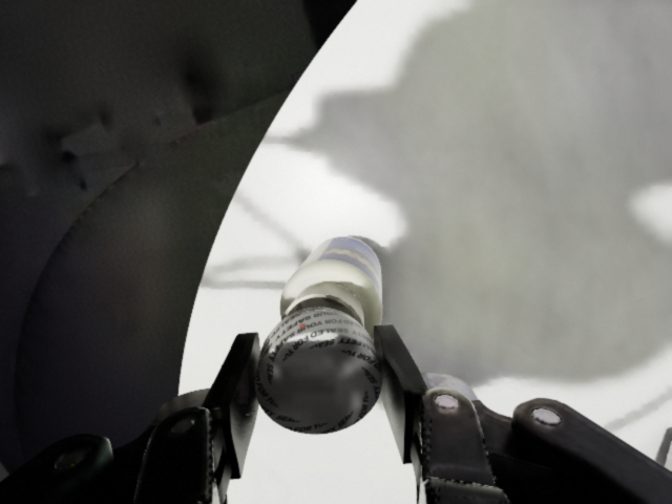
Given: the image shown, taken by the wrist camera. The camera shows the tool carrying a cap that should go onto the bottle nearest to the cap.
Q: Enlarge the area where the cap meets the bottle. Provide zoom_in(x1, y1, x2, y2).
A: zoom_in(240, 230, 430, 420)
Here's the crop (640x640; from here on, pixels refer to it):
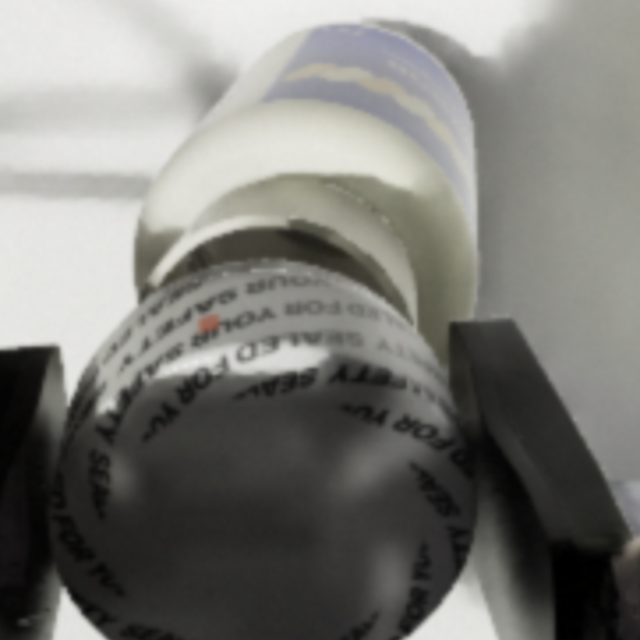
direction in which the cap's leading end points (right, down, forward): [-0.07, -0.34, 0.94]
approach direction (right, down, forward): [0.12, -0.23, 0.97]
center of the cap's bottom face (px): (262,410)
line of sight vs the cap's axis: 37 deg
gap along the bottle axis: 7.3 mm
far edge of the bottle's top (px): (232,472)
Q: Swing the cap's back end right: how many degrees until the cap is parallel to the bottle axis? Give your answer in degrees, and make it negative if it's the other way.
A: -13
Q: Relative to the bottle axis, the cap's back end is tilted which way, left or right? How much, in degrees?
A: right, 13 deg
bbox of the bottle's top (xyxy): [132, 215, 419, 481]
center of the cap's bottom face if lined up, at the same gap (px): (261,386)
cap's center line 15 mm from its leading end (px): (265,512)
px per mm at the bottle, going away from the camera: 7.9
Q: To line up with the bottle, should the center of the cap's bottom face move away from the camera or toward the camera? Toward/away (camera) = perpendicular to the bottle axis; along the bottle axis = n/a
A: toward
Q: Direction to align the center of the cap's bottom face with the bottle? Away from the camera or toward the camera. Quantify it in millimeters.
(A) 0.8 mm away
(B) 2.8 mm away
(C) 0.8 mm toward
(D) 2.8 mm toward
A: D
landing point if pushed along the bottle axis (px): (273,376)
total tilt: 13 deg
